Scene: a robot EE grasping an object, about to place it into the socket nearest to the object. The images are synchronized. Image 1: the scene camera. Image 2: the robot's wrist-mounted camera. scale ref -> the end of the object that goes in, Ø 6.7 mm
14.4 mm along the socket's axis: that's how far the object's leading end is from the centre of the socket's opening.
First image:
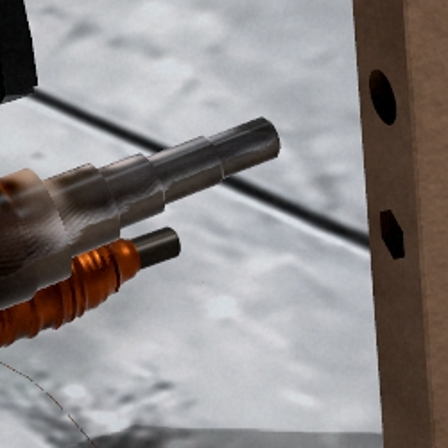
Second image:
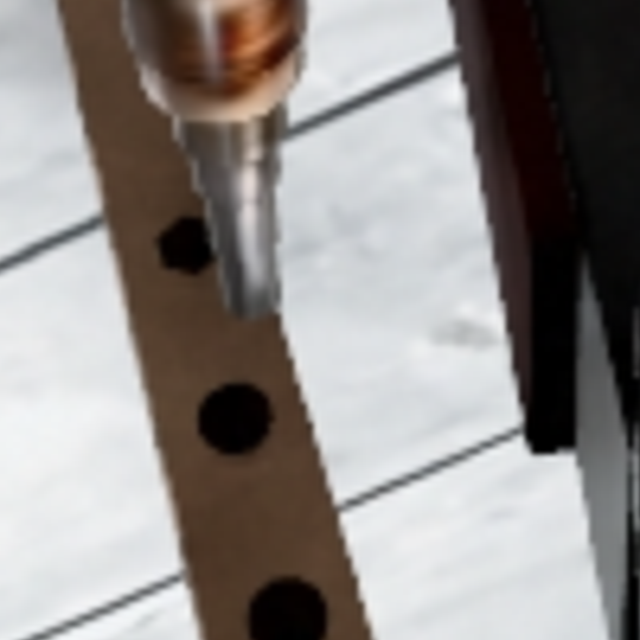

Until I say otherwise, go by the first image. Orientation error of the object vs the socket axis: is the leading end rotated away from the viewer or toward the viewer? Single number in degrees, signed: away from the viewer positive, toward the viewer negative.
-4
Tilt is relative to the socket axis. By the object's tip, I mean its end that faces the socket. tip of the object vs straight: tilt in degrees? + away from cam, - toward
-4°
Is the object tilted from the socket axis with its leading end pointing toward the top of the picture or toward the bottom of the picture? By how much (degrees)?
Up, 5°
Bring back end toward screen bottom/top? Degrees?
Toward screen top, 5°
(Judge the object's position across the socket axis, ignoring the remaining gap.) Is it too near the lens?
No
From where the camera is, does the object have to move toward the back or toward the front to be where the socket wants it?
front
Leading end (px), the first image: [273, 135]
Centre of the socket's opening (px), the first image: [382, 97]
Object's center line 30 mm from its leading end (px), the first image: [64, 216]
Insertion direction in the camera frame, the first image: [0.86, -0.26, 0.43]
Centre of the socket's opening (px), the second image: [235, 418]
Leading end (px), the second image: [252, 298]
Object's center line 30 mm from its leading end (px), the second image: [225, 79]
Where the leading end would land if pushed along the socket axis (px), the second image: [264, 380]
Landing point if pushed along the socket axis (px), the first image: [370, 106]
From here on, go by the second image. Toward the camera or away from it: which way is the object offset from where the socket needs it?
Away
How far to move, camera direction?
3.4 mm toward the camera.
